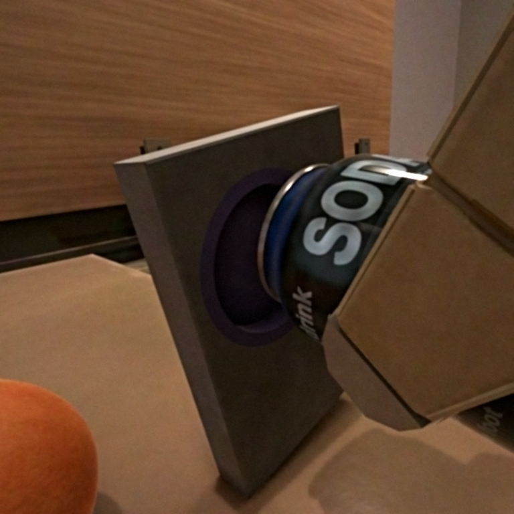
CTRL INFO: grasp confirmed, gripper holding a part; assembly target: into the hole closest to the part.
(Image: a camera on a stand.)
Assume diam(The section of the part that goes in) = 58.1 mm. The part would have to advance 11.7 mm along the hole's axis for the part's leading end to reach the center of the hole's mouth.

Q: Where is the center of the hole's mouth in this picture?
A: [273, 259]
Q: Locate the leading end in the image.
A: [307, 236]
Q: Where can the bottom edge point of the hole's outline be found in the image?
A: [260, 332]
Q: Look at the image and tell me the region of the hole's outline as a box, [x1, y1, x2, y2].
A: [213, 182, 318, 332]
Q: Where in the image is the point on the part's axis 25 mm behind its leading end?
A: [365, 256]
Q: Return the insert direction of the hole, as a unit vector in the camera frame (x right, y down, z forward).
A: [-0.70, -0.15, 0.70]
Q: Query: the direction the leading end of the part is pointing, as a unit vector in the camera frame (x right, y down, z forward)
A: [-0.69, -0.31, 0.66]
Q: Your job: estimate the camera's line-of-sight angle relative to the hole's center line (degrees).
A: 48°
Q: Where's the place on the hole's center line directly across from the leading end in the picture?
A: [296, 264]
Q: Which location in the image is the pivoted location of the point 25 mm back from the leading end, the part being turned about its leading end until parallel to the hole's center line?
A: [367, 244]
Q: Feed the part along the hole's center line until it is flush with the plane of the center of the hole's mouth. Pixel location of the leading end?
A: [284, 232]
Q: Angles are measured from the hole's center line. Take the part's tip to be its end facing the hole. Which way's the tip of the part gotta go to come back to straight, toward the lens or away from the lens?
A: Away
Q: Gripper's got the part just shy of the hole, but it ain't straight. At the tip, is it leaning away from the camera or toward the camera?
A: Toward
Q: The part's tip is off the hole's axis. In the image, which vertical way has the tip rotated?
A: Up
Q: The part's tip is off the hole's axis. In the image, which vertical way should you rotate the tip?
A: Down
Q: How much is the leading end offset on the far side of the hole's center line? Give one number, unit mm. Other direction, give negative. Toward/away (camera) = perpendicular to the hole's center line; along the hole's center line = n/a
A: 4
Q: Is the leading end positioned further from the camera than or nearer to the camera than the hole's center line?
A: Further
